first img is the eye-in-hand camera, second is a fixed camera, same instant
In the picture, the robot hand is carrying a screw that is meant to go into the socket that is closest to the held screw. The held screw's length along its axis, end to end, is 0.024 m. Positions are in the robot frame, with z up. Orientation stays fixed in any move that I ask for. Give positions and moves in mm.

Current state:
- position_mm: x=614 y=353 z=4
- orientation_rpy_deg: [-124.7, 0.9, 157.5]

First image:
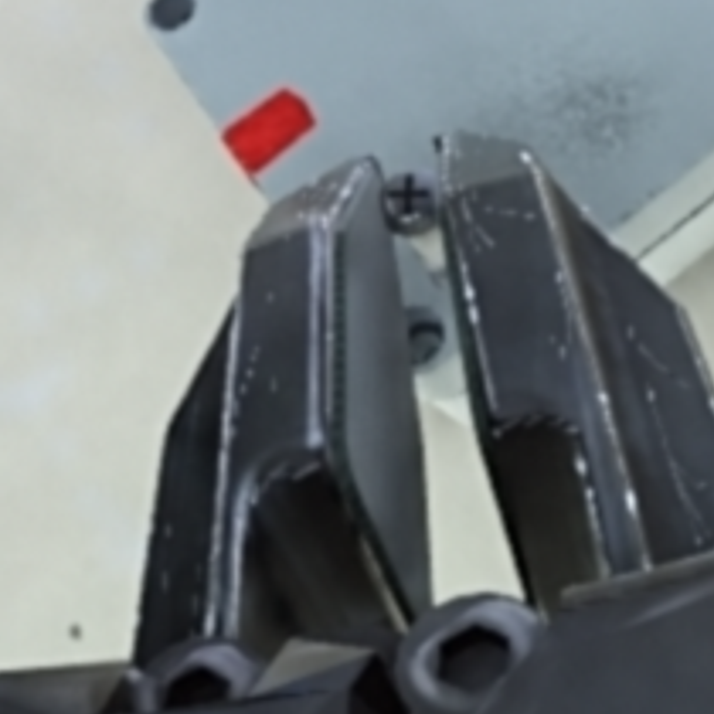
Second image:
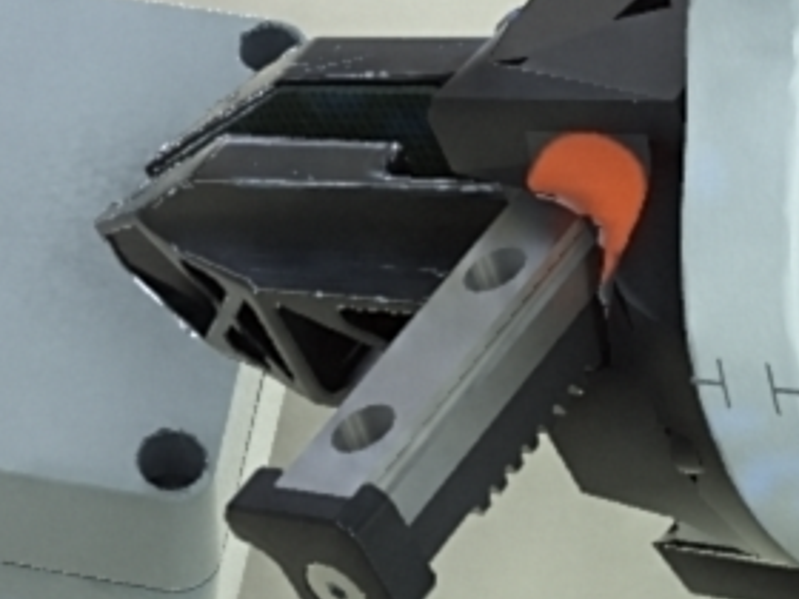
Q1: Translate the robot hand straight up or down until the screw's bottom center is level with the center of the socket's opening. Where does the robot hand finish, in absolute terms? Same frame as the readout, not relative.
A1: x=614 y=353 z=-12
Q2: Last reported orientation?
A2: [-124.7, 0.9, 157.5]
